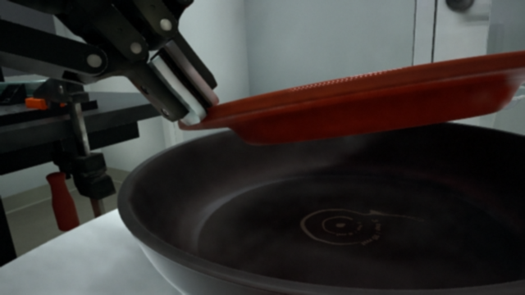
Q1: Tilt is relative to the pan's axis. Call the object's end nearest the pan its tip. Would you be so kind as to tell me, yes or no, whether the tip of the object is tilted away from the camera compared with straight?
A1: No
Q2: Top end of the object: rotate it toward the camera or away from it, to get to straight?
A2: Toward
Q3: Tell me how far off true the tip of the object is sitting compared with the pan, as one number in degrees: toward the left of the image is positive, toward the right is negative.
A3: -8°
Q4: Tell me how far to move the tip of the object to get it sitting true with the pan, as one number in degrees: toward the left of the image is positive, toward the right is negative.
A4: 8°
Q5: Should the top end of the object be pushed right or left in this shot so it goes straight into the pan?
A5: Right.
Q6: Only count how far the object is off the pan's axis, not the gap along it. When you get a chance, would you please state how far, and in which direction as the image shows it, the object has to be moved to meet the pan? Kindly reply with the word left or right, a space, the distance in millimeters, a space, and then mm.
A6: left 13.2 mm
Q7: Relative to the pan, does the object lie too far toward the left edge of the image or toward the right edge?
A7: It lies too far toward the right edge.
